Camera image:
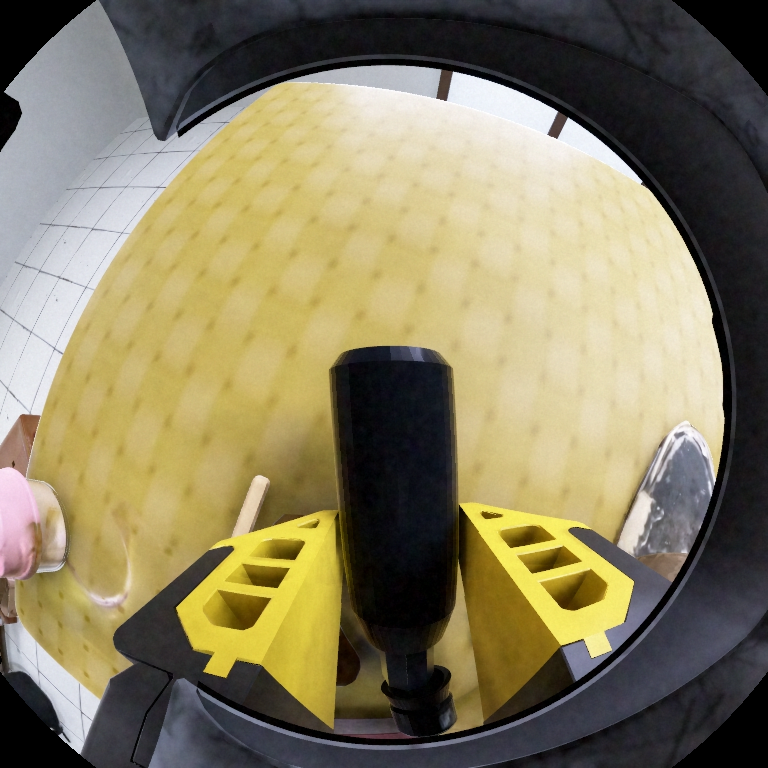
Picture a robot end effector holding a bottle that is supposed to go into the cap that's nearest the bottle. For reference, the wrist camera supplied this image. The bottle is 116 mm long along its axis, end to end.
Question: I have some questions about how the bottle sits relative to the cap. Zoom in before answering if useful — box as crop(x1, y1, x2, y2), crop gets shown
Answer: crop(270, 500, 510, 740)
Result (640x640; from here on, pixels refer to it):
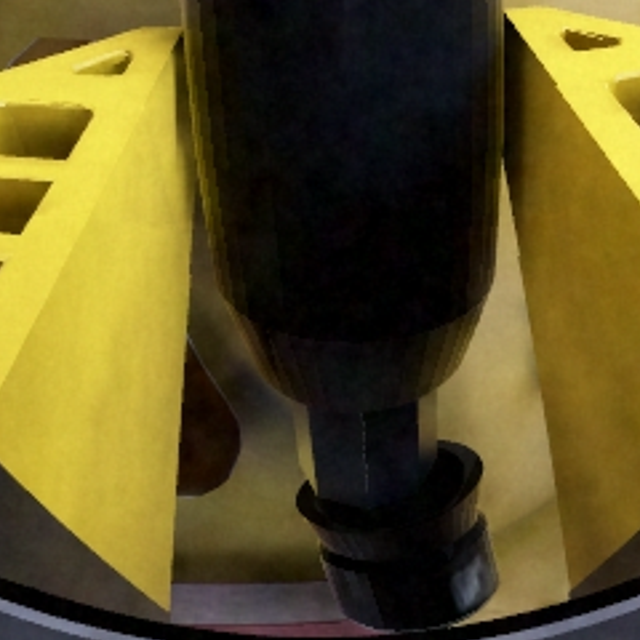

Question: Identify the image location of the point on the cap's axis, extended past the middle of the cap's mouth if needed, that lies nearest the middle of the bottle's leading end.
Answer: (385, 466)

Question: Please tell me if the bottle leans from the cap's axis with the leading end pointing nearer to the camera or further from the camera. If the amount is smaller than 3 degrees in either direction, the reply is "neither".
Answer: Further

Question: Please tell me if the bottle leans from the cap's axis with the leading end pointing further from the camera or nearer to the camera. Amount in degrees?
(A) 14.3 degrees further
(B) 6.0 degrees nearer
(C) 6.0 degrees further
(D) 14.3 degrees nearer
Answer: A

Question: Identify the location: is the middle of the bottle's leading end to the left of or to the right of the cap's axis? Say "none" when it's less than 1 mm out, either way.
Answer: Left

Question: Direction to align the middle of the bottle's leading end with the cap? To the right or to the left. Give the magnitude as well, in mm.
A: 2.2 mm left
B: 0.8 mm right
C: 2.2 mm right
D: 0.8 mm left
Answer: C

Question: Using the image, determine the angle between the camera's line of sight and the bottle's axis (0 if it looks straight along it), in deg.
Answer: 41.5

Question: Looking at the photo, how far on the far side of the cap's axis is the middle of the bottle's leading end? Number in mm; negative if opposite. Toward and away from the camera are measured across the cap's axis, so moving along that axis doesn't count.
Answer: 1.9

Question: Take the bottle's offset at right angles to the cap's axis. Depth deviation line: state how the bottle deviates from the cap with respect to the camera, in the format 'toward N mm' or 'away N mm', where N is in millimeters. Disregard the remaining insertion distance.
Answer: away 1.9 mm

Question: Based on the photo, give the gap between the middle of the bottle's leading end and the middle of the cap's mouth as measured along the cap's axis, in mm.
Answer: 3.8

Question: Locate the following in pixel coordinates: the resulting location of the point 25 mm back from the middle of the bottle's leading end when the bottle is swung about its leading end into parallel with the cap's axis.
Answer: (332, 322)

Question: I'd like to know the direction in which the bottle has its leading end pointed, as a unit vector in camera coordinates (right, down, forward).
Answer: [0.06, 1.00, -0.03]

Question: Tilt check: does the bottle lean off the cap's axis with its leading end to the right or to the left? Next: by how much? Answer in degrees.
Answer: 7.4 degrees left

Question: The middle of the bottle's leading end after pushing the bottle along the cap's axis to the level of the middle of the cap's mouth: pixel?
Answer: (372, 481)

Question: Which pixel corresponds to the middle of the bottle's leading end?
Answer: (367, 462)

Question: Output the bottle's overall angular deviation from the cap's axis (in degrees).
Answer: 16.1

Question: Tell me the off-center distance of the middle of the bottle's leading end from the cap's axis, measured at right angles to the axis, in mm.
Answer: 2.9
